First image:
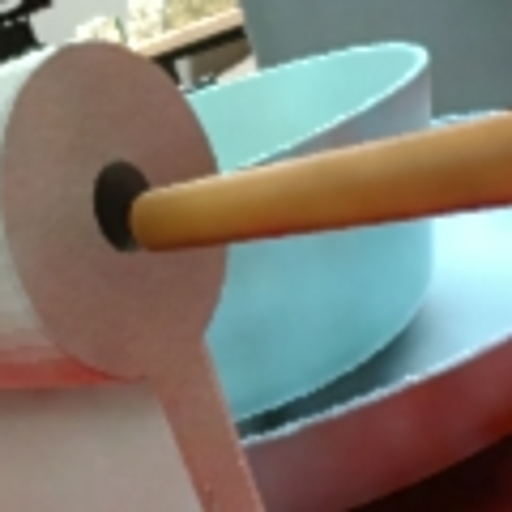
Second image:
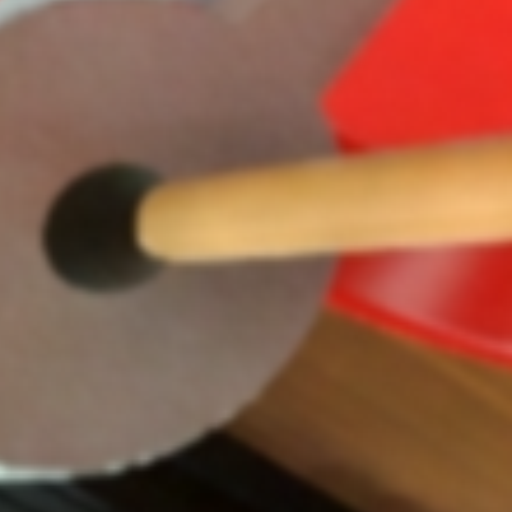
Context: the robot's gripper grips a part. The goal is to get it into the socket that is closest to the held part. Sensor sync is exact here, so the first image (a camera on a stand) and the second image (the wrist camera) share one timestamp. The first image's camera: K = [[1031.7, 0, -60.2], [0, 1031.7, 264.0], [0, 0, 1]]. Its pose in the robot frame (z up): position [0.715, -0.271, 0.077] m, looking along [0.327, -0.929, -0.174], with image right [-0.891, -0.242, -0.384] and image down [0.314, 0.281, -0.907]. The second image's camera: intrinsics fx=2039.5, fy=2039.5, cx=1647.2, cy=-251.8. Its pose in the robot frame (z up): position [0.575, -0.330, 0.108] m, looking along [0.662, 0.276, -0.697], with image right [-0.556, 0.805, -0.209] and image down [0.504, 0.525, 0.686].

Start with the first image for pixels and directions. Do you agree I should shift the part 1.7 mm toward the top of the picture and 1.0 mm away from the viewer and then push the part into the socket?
Yes. It's already straight, so go ahead.
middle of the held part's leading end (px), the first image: [144, 224]
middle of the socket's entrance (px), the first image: [125, 206]
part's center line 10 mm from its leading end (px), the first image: [250, 205]
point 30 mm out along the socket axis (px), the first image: [499, 128]
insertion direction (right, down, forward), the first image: [-0.63, 0.12, 0.77]
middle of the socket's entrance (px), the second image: [115, 228]
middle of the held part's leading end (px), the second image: [172, 219]
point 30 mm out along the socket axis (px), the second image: [427, 200]
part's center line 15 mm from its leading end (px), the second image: [325, 204]
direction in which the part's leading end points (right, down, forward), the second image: [-0.90, 0.16, 0.41]
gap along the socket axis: 2.4 mm
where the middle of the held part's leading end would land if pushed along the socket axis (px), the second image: [149, 221]
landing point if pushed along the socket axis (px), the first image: [122, 228]

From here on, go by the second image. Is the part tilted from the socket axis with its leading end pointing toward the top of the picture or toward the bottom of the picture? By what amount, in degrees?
0°
